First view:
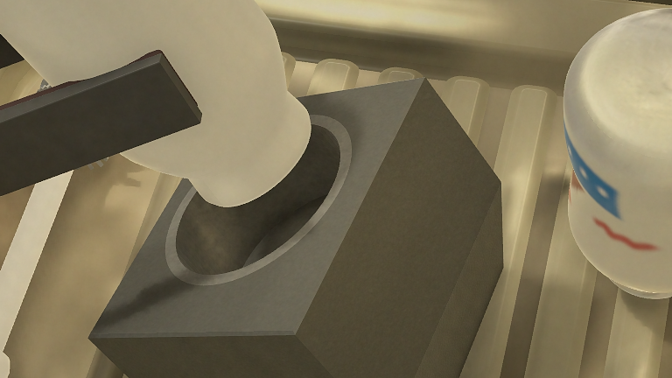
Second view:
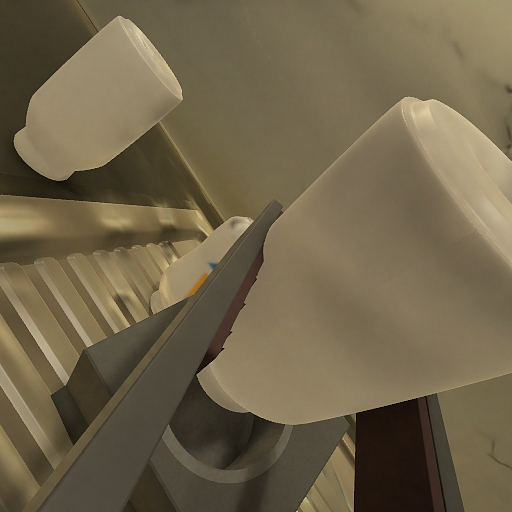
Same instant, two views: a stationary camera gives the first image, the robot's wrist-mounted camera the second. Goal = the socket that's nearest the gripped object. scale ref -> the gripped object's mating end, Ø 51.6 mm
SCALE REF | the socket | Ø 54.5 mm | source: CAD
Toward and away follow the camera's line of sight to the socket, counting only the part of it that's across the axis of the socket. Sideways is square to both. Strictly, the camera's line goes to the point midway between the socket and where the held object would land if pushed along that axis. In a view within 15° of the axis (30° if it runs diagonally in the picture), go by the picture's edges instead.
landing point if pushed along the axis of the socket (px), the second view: (226, 367)
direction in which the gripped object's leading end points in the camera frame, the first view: [0.55, 0.64, 0.54]
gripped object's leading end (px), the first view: (257, 157)
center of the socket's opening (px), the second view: (230, 387)
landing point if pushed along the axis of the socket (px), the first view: (275, 177)

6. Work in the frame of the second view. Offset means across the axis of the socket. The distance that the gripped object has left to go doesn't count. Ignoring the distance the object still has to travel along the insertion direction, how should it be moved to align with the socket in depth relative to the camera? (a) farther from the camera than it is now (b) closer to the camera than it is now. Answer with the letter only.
b
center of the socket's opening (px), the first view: (256, 197)
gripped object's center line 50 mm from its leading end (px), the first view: (143, 29)
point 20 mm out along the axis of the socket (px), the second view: (257, 371)
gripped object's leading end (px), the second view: (236, 360)

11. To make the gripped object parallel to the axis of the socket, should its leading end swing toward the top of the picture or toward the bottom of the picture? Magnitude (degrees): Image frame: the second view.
down, 1 deg
